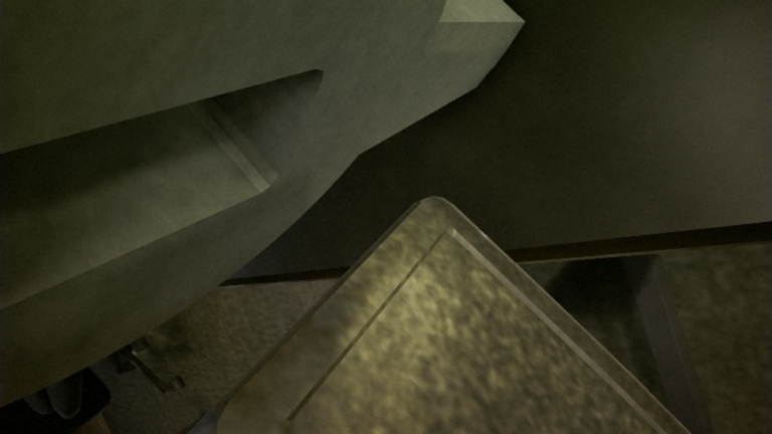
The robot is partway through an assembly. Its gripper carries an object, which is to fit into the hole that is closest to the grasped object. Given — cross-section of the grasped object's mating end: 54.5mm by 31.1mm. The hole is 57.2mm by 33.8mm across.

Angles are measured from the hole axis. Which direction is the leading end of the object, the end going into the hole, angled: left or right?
left
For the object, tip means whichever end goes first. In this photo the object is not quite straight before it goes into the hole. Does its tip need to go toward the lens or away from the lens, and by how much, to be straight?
Away from the lens, 8°
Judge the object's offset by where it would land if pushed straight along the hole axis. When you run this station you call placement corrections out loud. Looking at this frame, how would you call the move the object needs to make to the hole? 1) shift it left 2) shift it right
1
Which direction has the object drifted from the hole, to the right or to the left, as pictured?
It has drifted to the right.
